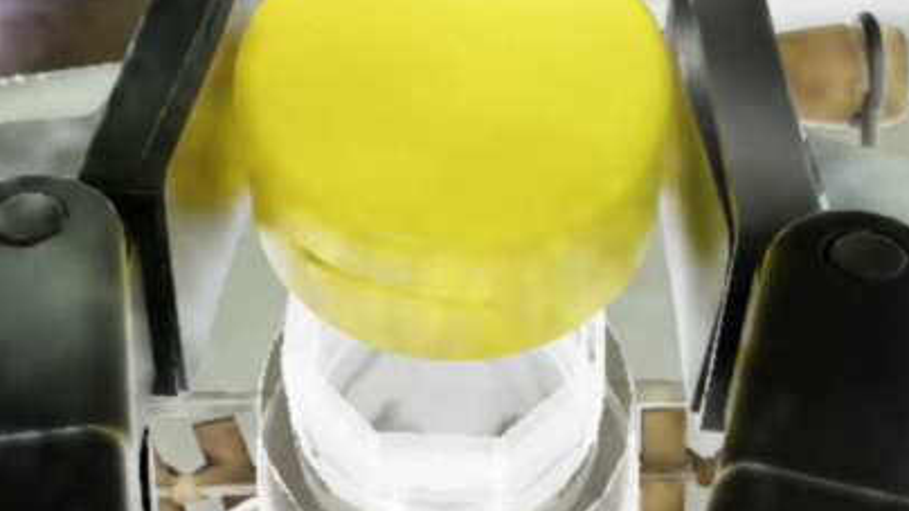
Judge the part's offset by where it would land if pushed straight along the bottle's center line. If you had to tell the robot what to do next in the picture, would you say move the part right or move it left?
I'd say move it left.
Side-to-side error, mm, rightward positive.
0.7 mm
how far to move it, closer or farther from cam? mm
closer, 7.6 mm
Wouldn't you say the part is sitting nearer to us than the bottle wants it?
No
